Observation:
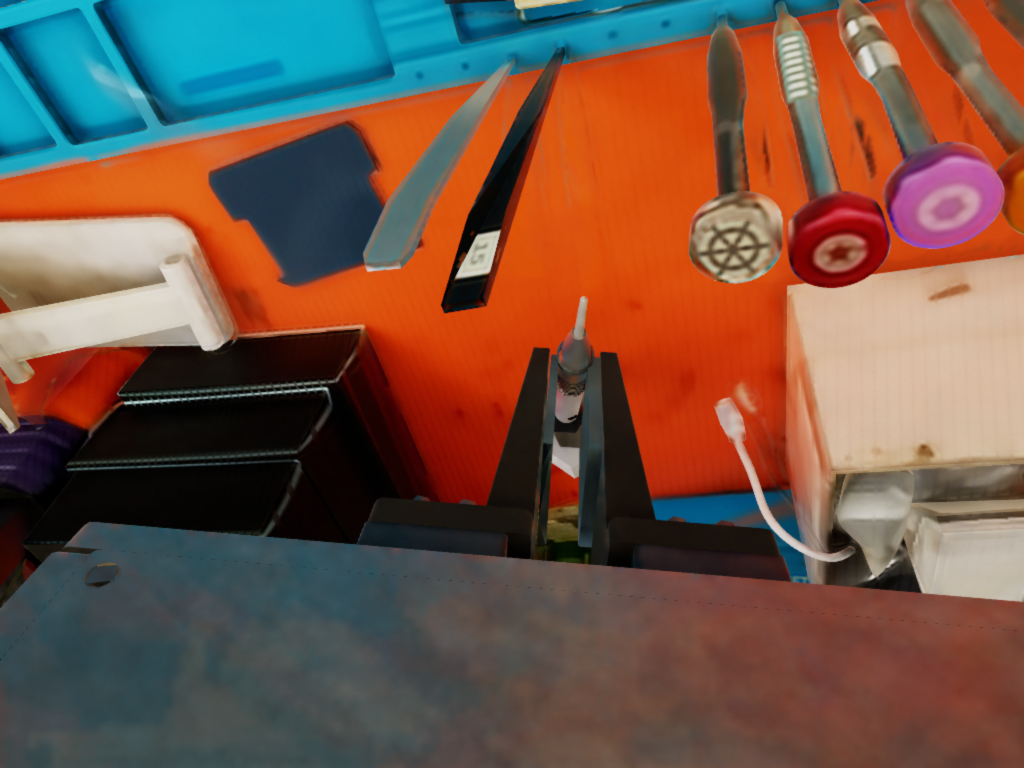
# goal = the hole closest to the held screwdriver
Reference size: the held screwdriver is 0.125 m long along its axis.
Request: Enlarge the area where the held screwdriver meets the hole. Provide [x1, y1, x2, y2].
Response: [500, 360, 610, 470]
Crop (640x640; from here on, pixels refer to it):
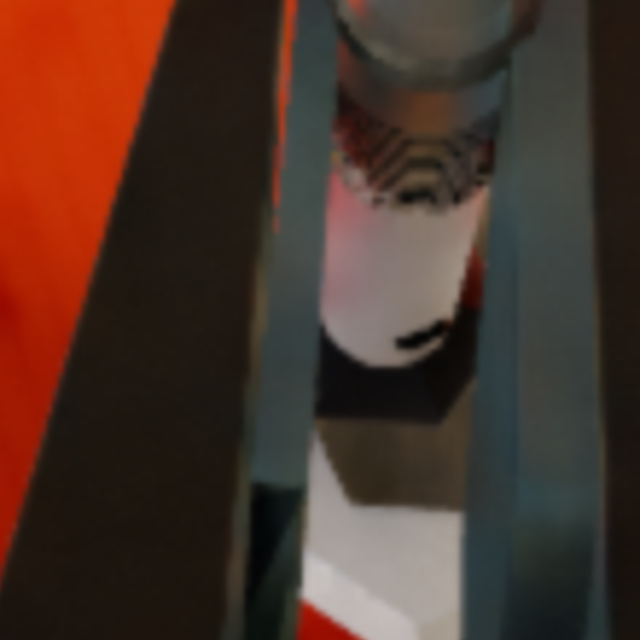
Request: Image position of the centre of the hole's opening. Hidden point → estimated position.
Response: (431, 383)
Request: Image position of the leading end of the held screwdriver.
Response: (384, 319)
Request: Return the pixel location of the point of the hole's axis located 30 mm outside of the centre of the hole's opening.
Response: (402, 263)
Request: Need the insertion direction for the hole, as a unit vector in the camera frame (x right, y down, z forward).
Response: [0.14, 0.28, 0.95]
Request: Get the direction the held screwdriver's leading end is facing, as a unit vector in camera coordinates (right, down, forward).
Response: [0.05, 0.21, 0.98]
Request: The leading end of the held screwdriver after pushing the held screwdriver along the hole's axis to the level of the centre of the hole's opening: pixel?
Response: (386, 328)
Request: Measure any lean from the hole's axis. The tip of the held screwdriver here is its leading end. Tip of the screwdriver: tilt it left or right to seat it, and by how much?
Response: Right by 5°
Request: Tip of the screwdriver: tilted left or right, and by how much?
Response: Left by 5°
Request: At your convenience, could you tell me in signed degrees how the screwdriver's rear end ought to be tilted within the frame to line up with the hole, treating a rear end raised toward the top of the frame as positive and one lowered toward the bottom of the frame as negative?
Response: +4°
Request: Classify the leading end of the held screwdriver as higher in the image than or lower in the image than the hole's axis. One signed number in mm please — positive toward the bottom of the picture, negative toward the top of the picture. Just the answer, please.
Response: -3.6
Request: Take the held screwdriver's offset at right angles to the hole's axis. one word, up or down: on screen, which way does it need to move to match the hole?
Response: down
